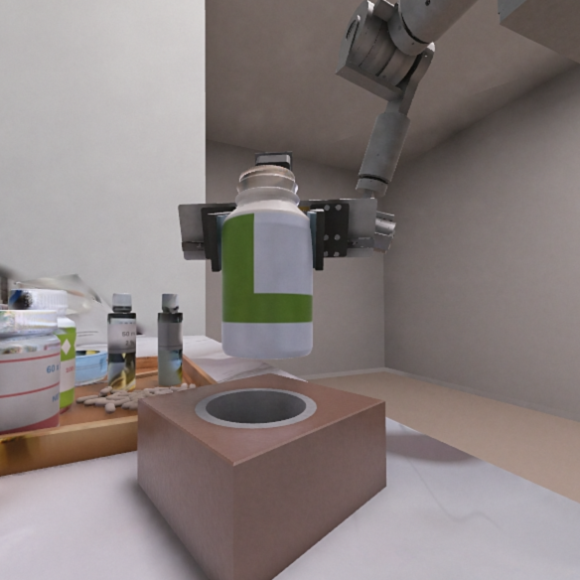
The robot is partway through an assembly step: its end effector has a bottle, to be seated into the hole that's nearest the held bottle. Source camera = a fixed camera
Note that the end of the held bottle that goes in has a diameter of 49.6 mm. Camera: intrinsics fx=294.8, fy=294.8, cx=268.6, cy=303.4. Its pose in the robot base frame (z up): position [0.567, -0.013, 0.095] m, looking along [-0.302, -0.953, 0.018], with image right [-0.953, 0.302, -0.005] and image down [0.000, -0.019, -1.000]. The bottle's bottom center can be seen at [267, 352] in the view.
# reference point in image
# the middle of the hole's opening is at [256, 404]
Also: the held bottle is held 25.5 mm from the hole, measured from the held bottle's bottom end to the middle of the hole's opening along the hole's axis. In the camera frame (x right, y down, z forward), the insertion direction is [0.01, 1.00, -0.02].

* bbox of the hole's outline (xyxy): [205, 390, 306, 423]
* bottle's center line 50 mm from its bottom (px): [267, 261]
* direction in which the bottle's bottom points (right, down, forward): [0.00, 1.00, -0.03]
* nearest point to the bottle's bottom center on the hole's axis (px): [256, 355]
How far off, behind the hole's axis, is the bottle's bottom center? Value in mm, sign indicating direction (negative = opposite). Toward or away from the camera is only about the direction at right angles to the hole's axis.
7.9
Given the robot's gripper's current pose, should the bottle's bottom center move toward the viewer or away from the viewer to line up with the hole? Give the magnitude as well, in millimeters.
toward, 7.9 mm
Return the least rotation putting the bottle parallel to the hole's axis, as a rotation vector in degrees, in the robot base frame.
[0, 0, 0]
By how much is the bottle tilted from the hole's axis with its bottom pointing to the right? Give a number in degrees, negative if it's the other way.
0
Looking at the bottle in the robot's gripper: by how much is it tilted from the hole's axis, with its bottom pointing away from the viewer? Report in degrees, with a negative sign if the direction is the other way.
0
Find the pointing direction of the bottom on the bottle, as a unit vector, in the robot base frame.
[0.01, 0.01, -1.00]
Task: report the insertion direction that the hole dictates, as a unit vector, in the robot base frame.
[0.00, 0.00, -1.00]
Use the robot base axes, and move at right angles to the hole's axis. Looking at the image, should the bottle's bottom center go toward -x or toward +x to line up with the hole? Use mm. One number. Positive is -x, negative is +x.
-7.9
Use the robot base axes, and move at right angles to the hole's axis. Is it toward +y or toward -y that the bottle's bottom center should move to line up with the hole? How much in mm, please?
+y, 5.9 mm
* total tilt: 1°
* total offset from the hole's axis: 9.8 mm
